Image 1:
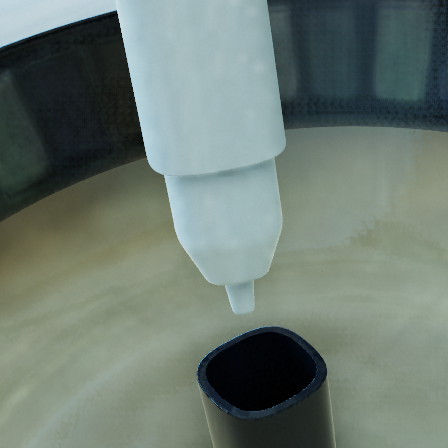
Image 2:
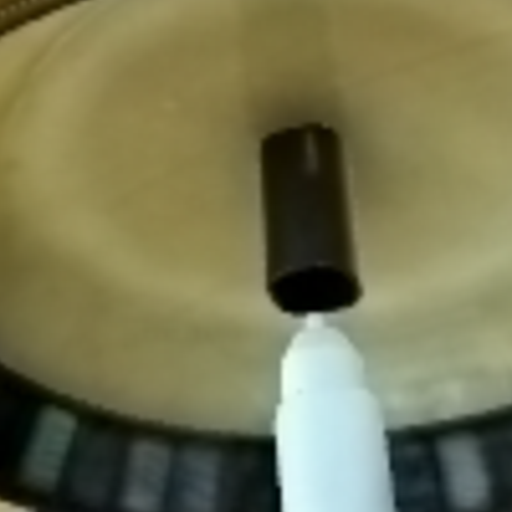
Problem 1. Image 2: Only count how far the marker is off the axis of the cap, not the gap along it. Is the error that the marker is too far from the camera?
No
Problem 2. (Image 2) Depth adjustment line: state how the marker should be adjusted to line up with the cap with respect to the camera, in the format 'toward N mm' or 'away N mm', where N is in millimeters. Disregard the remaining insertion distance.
away 4 mm
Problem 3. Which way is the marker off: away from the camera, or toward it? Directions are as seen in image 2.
toward
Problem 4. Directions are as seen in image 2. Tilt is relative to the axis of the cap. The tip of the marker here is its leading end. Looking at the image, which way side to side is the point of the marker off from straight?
Left
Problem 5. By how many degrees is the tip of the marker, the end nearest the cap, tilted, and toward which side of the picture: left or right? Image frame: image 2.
2° to the left
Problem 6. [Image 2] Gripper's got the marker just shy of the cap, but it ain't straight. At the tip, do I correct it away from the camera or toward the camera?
Toward
